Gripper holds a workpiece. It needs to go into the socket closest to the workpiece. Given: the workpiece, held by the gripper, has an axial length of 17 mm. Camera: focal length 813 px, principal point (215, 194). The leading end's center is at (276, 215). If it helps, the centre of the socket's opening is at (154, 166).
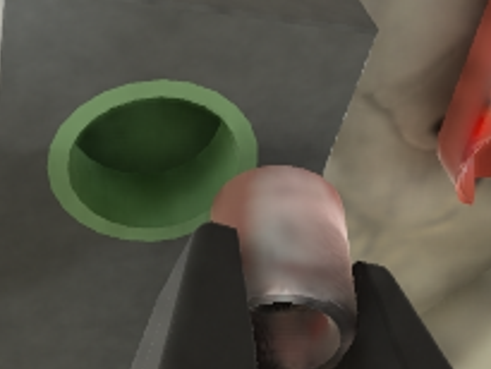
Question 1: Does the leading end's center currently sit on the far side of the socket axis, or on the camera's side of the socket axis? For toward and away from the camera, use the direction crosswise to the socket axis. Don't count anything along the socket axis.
Far side
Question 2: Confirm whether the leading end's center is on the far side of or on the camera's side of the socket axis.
Far side
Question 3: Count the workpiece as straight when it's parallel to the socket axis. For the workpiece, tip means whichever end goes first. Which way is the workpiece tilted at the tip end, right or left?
Right
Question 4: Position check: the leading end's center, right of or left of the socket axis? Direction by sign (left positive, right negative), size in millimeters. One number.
-11
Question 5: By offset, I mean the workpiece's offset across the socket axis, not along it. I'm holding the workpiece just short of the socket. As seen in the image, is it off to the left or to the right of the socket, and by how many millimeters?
To the right, 11 mm
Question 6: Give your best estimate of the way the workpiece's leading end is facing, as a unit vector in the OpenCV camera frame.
[0.01, -0.65, 0.76]
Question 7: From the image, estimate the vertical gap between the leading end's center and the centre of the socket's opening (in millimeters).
7 mm
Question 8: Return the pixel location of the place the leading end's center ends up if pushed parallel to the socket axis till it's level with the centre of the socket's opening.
(263, 176)
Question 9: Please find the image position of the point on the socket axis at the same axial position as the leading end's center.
(161, 207)
